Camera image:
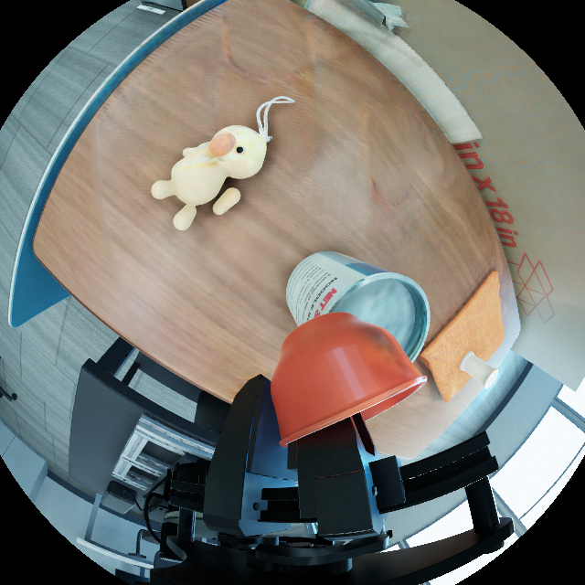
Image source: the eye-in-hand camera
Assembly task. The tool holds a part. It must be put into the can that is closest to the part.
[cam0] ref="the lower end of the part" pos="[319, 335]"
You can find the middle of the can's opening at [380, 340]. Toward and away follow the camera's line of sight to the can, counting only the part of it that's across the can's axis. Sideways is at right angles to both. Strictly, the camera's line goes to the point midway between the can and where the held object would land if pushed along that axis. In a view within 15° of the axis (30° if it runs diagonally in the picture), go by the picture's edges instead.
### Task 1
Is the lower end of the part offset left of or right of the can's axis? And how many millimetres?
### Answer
left, 16.7 mm

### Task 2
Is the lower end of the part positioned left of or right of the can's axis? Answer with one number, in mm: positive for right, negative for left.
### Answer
-16.7

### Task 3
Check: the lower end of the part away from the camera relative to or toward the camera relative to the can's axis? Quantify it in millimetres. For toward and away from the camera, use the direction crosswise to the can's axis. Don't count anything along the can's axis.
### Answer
toward, 33.6 mm

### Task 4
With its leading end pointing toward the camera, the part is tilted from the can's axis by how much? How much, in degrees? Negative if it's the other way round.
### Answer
28

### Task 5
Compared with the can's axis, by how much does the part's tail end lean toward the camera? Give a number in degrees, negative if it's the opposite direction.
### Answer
-28
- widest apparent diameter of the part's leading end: 82 px
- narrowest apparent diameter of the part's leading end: 38 px
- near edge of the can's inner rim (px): [346, 298]
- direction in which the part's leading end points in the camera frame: [-0.31, -0.71, 0.64]
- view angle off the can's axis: 44°
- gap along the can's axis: 12.3 mm
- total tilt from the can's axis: 30°
